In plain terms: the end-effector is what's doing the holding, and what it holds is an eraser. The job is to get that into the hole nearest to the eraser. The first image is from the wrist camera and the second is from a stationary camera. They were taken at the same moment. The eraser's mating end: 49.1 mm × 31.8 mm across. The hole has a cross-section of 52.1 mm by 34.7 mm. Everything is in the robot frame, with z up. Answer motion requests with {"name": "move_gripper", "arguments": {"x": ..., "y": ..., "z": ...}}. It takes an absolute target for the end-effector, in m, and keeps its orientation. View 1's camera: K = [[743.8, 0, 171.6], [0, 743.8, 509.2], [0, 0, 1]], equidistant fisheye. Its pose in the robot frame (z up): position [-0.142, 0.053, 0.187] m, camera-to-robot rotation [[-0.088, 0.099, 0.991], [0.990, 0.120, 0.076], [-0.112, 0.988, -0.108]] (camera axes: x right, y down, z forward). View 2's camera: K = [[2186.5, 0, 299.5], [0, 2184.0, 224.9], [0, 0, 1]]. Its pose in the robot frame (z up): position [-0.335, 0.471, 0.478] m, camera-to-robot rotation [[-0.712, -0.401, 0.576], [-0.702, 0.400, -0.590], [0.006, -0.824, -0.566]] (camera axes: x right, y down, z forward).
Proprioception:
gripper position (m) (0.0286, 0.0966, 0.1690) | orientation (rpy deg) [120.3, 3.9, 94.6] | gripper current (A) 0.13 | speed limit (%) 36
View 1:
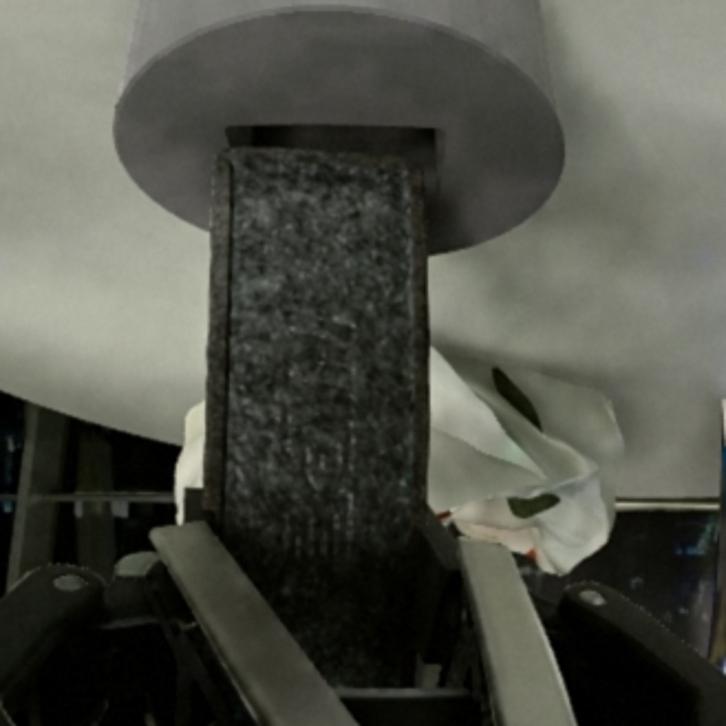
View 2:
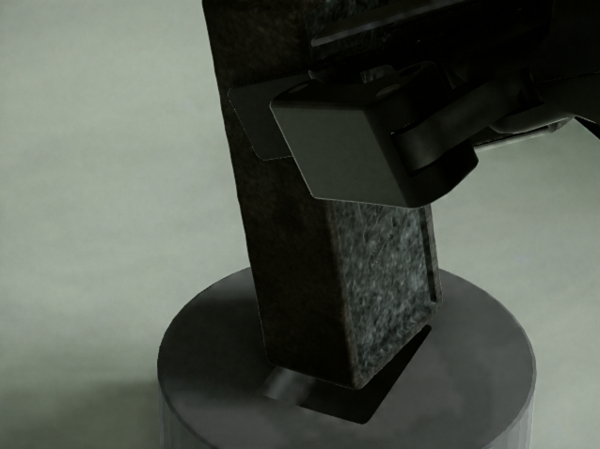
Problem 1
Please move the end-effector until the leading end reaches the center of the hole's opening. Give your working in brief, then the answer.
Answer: Now at (0.0286, 0.0966, 0.1690)
Move by (-0.0013, 0.0061, -0.0037)
x: 0.0286 - 0.0013 = 0.0273
y: 0.0966 + 0.0061 = 0.1027
z: 0.1690 - 0.0037 = 0.1653
Answer: {"name": "move_gripper", "arguments": {"x": 0.0273, "y": 0.1027, "z": 0.1653}}

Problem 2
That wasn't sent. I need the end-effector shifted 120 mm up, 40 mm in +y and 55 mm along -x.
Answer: {"name": "move_gripper", "arguments": {"x": -0.0264, "y": 0.1366, "z": 0.2890}}
